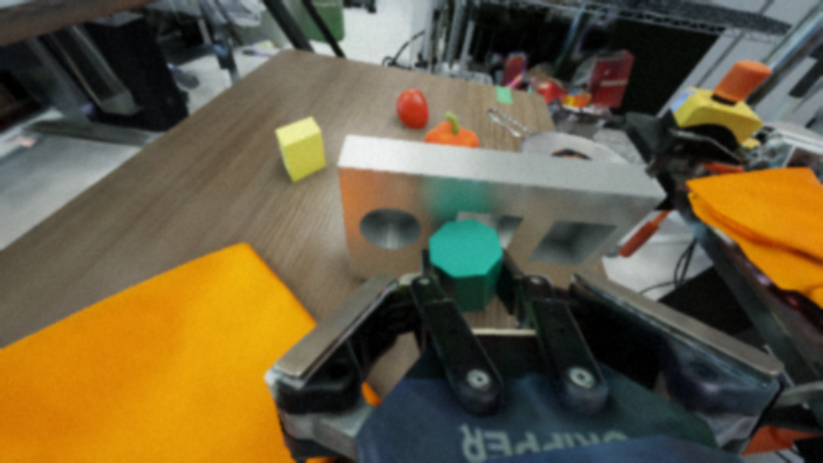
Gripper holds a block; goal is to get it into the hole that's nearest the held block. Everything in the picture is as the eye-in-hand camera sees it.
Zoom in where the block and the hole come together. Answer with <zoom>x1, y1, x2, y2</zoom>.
<zoom>370, 160, 550, 340</zoom>
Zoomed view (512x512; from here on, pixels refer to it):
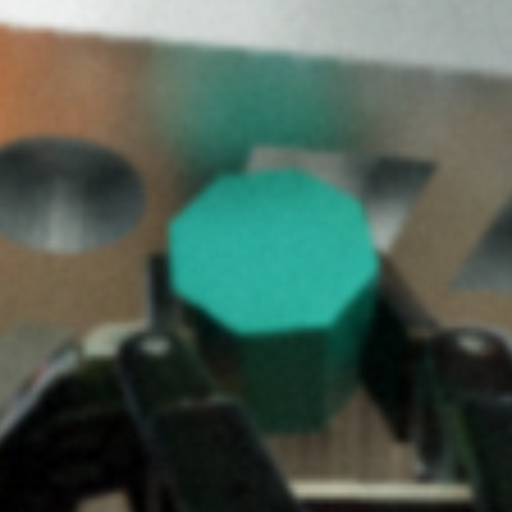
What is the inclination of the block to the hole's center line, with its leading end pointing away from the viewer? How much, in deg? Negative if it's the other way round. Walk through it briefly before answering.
Leading end at [261, 234]
30 mm back along its center line: [279, 357]
If it were straight, that would be at [275, 357]
The difference has a component of 0.2 px toward the viewer
At about 2.66 px/mm, that's 0.2 / 2.66 = 0.1 mm
Its back end leans asin(0.1 / 30) = 0° that way
Final answer: 0
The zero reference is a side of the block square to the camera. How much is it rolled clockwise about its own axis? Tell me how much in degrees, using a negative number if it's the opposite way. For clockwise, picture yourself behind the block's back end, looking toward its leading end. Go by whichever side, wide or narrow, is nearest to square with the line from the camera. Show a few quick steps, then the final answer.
Across its leading end, its midline runs from [219, 239] to [304, 230]
Square to the camera, that would run from [219, 240] to [304, 228]
So it's rolled about 3° clockwise
Final answer: 3
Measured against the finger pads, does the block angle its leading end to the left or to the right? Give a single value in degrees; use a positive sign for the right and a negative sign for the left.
0
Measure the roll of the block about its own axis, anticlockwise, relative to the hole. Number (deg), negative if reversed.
16
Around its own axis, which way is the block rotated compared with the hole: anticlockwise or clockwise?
anticlockwise
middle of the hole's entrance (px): [317, 220]
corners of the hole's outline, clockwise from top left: [253, 145], [439, 162], [369, 282], [213, 269]
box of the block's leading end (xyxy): [211, 165, 304, 292]
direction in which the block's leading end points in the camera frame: [0.00, -0.75, 0.66]
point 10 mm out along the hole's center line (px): [323, 257]
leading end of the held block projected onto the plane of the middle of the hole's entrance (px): [260, 226]
